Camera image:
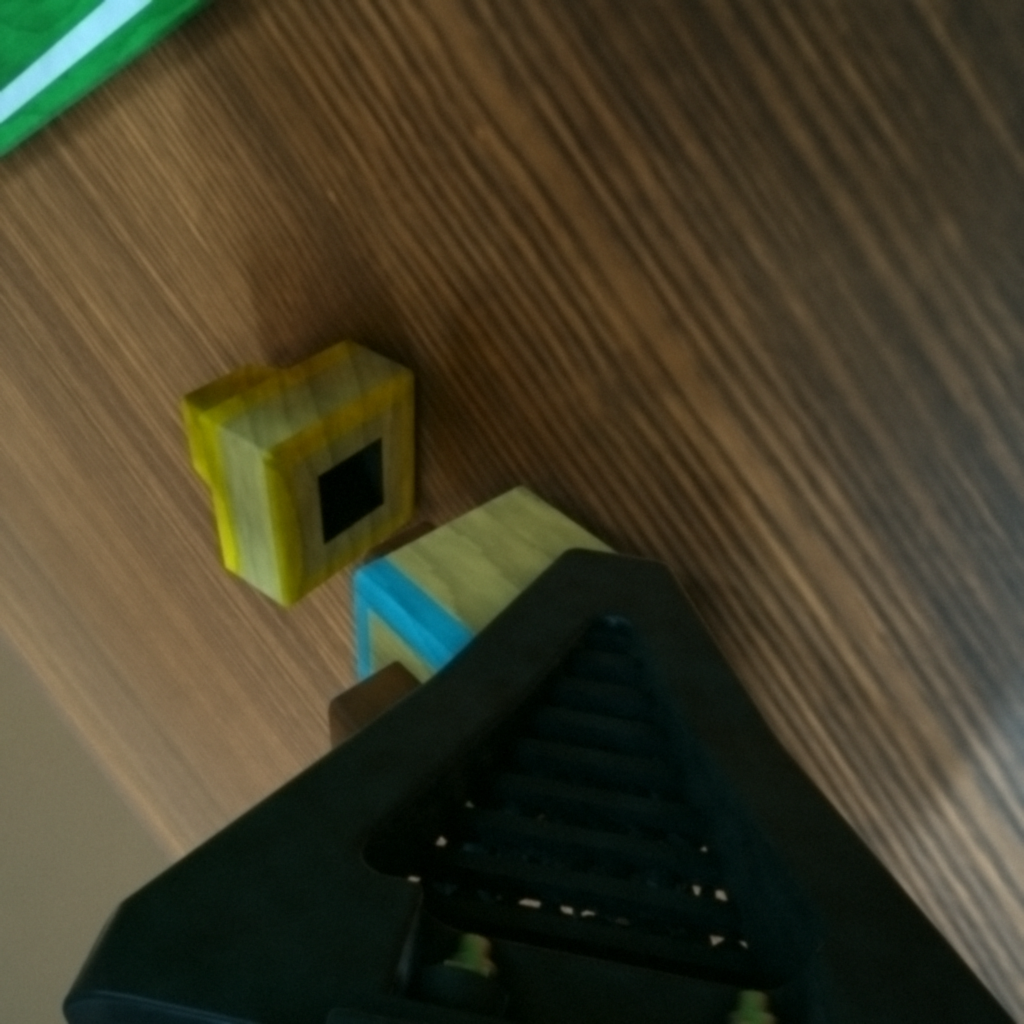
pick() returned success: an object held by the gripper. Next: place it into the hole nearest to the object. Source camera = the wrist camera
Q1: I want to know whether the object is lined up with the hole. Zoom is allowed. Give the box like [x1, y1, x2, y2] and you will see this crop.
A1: [260, 330, 600, 670]
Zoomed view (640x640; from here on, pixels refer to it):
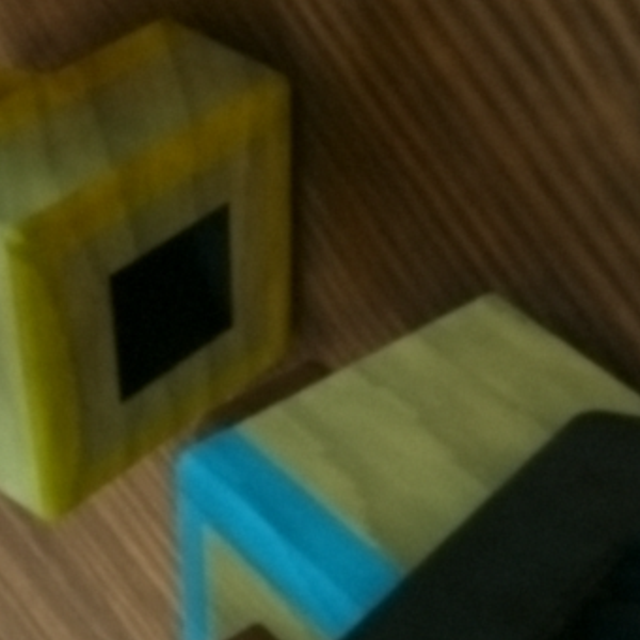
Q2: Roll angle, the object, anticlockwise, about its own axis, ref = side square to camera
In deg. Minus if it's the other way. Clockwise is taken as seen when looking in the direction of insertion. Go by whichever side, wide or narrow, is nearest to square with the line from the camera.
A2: -33
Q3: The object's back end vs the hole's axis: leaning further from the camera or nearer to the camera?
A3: nearer
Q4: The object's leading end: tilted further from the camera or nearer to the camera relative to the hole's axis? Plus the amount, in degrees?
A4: further, 7°
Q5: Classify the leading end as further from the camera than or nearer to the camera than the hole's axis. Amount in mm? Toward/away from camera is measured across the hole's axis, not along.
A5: further, 4.9 mm
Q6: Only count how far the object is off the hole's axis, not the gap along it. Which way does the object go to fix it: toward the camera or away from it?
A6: Toward the camera, 4.9 mm.
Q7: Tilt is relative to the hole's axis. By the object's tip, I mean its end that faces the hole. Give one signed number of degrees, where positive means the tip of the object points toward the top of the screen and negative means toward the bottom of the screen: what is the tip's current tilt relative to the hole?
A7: 8
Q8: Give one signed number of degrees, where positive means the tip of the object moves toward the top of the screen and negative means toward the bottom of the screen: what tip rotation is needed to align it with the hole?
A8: -8
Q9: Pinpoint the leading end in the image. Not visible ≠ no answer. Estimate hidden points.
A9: [251, 435]
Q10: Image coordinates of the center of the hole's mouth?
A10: [175, 303]
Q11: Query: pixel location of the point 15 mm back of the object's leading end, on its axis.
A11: [365, 534]
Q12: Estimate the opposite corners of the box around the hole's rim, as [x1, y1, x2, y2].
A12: [108, 199, 234, 406]
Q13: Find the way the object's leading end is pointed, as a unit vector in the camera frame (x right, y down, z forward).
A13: [-0.68, -0.50, 0.53]
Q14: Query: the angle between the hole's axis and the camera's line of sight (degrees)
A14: 56°
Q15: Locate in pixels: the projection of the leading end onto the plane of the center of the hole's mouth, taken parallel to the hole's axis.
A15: [164, 382]
